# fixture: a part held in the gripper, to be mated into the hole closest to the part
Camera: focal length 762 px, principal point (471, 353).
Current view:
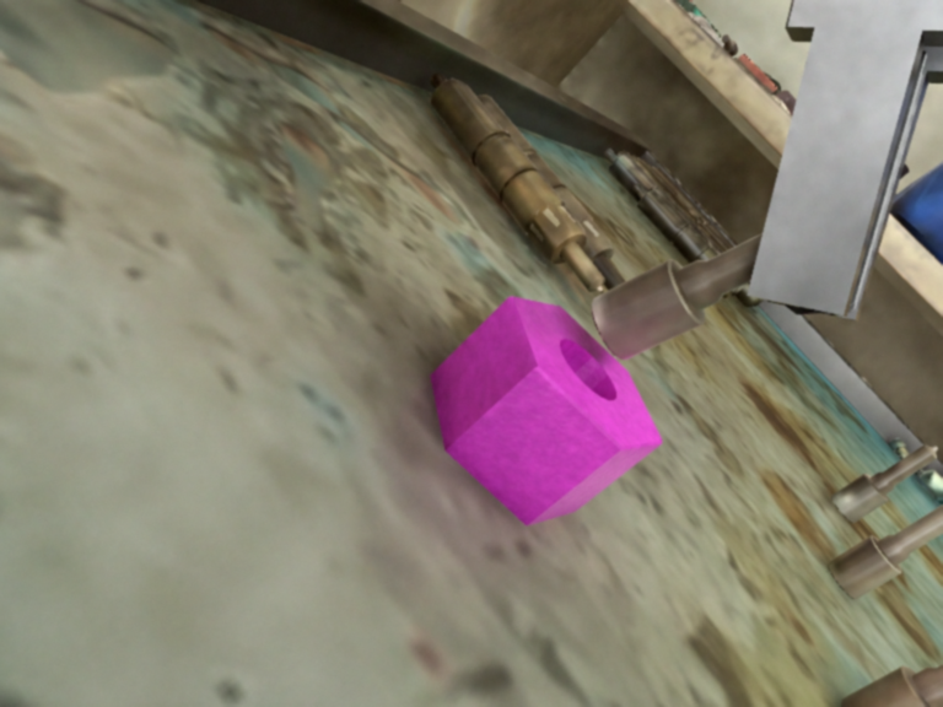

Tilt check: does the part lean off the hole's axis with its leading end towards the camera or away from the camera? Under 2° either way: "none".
Away
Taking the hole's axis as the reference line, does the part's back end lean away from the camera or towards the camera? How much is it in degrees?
Towards, 5°
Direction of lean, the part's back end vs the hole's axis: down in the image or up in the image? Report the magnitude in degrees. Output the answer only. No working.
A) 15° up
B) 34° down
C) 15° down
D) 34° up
C
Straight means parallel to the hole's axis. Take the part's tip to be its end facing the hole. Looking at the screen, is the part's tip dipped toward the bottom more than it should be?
No
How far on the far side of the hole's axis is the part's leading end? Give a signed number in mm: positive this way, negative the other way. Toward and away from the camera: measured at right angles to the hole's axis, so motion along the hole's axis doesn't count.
9.8
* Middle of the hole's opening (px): (588, 369)
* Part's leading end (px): (609, 328)
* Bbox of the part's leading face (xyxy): [590, 297, 627, 360]
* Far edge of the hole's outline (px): (597, 361)
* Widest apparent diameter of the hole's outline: 80 px
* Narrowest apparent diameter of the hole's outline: 25 px
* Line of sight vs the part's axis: 71°
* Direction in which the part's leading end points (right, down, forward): [-0.77, 0.40, 0.49]
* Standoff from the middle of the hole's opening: 5.7 mm
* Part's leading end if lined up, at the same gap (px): (610, 349)
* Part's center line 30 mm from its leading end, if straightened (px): (727, 222)
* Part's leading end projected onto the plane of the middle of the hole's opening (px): (588, 347)
